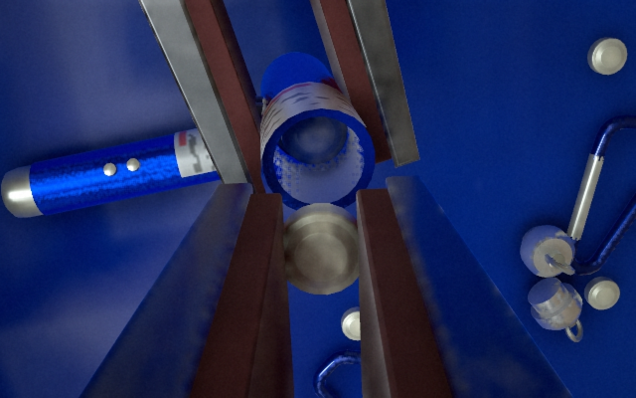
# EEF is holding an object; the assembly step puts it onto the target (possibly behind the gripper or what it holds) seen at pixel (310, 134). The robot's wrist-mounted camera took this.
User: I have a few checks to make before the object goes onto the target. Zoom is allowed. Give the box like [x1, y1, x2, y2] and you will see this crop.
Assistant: [190, 80, 450, 340]
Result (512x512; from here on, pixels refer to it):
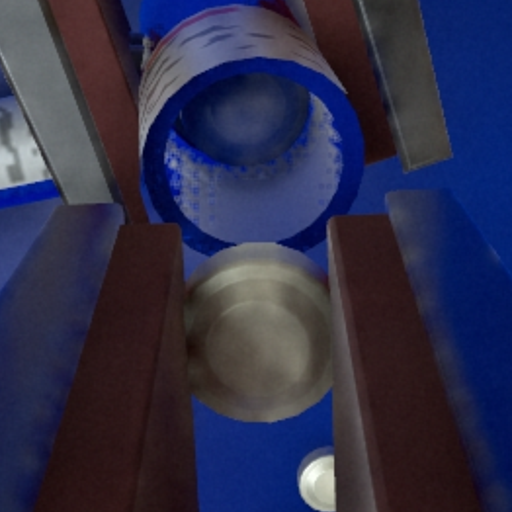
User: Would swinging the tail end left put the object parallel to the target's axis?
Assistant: No
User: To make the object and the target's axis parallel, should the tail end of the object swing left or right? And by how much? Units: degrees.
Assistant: Right, 4°
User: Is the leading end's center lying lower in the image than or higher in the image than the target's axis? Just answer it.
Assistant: Lower
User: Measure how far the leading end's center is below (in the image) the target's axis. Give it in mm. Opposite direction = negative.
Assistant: 6
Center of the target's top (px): (237, 107)
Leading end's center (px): (259, 321)
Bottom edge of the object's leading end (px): (259, 400)
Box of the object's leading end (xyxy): [174, 240, 344, 399]
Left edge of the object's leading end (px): (173, 321)
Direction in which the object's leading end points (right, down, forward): [0.01, -0.31, 0.95]
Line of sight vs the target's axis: 13°
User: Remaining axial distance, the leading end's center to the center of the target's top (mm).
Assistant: Unclear from nearly end-on: about 16 to 27 mm. A look from the side would help.
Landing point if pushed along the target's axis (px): (237, 193)
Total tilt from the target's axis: 4°
